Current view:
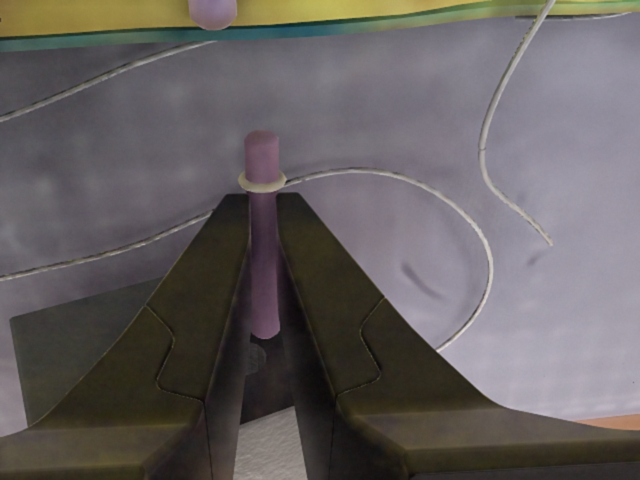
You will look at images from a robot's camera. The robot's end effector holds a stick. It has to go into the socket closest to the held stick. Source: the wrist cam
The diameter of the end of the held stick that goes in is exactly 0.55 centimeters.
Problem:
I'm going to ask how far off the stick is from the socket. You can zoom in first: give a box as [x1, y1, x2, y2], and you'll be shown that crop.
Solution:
[140, 210, 370, 440]
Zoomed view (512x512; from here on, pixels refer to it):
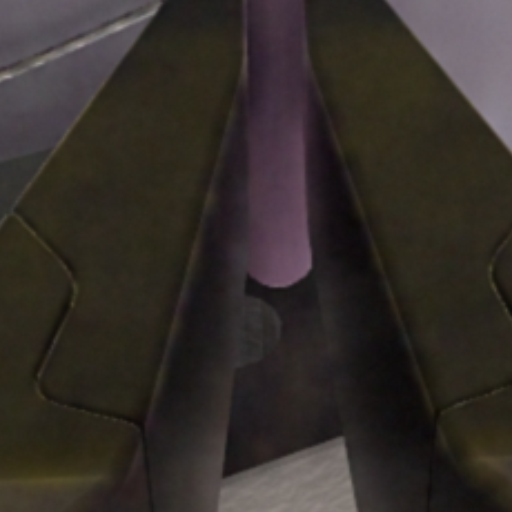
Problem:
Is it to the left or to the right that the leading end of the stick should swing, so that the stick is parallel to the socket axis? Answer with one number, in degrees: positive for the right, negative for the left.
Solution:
1.1
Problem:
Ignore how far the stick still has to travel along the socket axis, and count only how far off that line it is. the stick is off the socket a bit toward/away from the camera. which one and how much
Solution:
away, 2.2 mm
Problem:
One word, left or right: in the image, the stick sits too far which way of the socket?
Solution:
right
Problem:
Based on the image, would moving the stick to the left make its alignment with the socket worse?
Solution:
No
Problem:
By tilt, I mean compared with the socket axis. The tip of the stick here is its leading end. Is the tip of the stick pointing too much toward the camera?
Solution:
Yes
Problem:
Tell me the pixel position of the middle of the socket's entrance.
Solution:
(231,330)
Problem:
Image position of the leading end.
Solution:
(278,272)
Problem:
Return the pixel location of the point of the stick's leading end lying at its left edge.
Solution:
(245,273)
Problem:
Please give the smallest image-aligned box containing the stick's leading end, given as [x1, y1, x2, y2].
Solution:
[246, 252, 310, 292]
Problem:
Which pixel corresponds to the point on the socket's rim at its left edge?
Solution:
(181,333)
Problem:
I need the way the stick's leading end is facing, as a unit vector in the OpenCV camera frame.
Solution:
[-0.02, 0.86, 0.51]
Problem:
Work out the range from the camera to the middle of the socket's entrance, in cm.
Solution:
13.6 cm
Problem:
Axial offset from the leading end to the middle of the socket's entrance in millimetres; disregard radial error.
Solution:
4.4 mm
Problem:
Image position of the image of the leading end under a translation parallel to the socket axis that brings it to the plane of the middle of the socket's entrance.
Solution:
(280,308)
